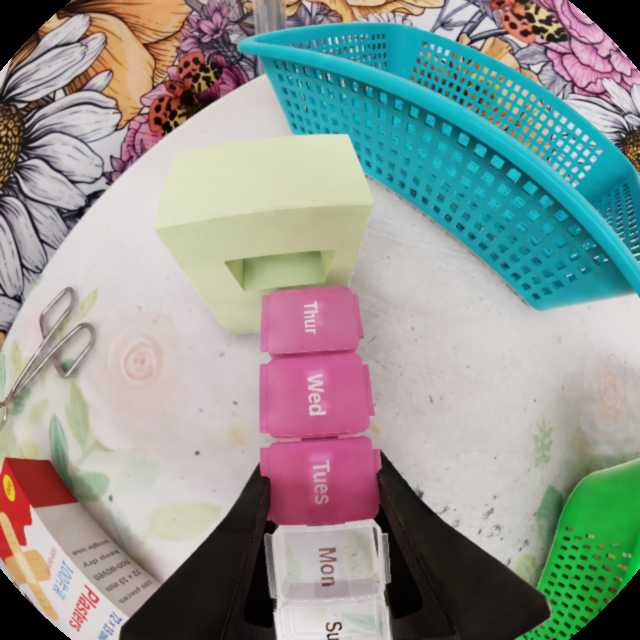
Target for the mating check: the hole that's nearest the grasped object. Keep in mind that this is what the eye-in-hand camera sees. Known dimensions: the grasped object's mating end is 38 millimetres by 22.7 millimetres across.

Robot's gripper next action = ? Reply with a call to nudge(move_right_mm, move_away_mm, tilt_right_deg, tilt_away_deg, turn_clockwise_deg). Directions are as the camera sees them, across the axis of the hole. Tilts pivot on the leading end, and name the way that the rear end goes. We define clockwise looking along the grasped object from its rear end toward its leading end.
nudge(-10.1, -19.3, 4, 9, 3)
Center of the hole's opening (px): (282, 272)
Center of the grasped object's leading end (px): (311, 302)
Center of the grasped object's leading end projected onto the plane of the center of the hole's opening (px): (309, 291)
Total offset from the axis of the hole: 22 mm
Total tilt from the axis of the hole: 9°
